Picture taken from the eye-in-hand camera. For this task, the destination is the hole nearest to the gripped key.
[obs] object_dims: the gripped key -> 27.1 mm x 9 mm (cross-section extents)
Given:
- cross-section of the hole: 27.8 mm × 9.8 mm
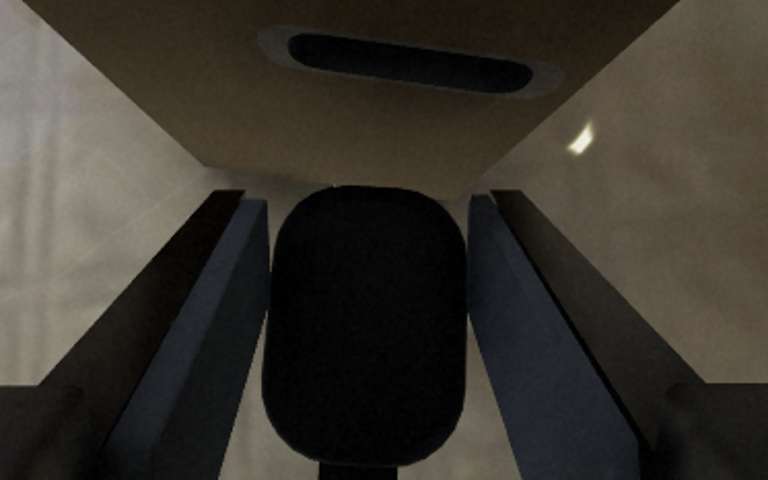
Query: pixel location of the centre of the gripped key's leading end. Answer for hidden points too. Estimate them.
(374, 187)
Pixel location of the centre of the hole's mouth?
(408, 65)
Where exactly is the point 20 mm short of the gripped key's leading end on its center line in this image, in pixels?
(365, 333)
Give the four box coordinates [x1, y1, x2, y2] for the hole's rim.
[287, 33, 532, 92]
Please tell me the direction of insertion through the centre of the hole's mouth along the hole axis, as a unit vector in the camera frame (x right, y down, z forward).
[0.13, -0.96, 0.25]
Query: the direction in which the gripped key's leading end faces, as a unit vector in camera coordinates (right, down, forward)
[0.06, -0.97, 0.24]
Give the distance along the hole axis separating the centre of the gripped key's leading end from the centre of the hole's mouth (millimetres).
11
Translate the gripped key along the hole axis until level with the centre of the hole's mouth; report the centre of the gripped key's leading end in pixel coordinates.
(383, 117)
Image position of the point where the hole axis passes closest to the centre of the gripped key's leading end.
(397, 155)
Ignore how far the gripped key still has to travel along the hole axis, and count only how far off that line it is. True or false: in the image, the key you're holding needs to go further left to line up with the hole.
False
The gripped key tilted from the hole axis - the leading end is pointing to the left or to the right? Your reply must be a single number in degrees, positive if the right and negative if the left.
-4
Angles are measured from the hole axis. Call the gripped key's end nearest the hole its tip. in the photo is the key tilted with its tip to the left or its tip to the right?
left
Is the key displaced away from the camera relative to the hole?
Yes
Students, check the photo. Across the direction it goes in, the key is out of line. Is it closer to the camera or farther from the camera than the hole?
Farther
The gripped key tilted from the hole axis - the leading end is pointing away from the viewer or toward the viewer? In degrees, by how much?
1° toward
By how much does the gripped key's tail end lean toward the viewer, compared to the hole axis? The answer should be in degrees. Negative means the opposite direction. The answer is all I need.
-1
